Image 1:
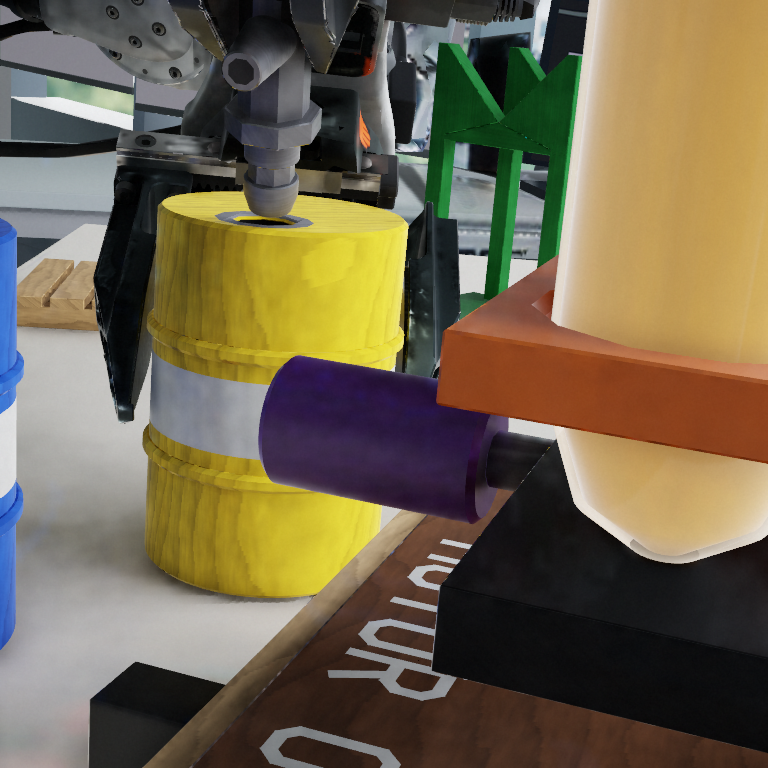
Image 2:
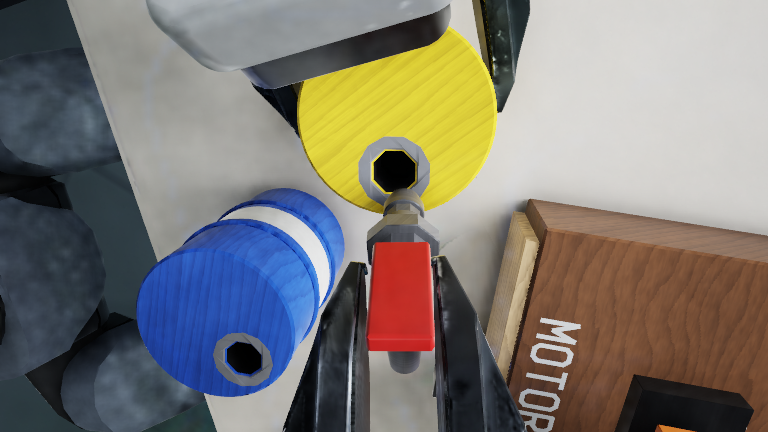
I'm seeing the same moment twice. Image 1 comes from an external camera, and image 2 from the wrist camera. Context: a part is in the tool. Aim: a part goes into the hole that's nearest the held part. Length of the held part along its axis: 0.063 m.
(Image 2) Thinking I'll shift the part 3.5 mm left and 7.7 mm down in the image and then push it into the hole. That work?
No. That move goes the wrong way. Swing the part's tail end 5° left and 20° up in the image, pivoting on its leading end. Shift the part 3.5 mm left and 7.7 mm up in the image. Then push it straight in.
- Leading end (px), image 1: (270, 208)
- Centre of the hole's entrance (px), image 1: (264, 219)
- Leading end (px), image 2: (403, 200)
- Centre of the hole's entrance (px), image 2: (393, 172)
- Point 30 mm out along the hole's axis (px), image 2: (381, 197)
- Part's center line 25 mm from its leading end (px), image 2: (403, 256)
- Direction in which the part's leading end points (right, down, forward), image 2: [0.04, -0.60, 0.80]
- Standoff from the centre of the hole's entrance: 4.0 mm
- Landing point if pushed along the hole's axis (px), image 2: (405, 197)
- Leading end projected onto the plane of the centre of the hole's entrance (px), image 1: (269, 226)
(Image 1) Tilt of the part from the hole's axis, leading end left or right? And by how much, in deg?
1° right
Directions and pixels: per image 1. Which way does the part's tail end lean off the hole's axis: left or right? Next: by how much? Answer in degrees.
1° left
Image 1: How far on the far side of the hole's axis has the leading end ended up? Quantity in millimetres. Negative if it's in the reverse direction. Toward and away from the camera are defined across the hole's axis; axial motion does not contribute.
-8.4
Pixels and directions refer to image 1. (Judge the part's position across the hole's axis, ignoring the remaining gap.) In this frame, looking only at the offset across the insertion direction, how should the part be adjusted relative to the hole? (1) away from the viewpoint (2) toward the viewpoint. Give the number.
1
